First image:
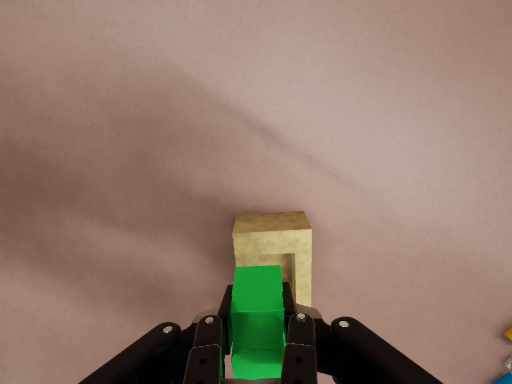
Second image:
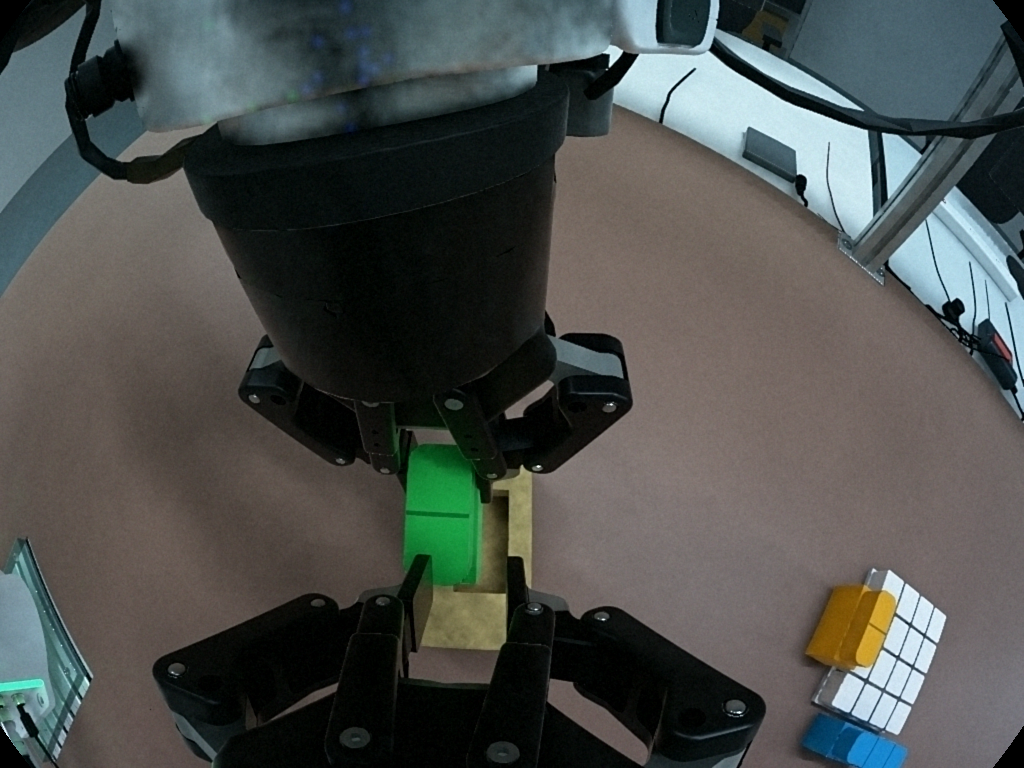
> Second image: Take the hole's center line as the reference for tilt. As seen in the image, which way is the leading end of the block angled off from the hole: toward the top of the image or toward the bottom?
top
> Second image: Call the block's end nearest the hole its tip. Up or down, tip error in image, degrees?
Up 5°
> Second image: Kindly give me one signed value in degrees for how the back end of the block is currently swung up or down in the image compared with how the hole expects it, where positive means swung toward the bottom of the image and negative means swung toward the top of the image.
+5°
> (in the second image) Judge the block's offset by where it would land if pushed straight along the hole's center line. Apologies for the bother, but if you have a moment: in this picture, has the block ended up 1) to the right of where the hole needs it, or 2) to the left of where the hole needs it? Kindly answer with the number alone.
2
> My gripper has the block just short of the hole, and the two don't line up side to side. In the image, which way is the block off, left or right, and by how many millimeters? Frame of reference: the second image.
Left, 14.1 mm
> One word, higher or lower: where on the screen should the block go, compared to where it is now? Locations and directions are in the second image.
lower
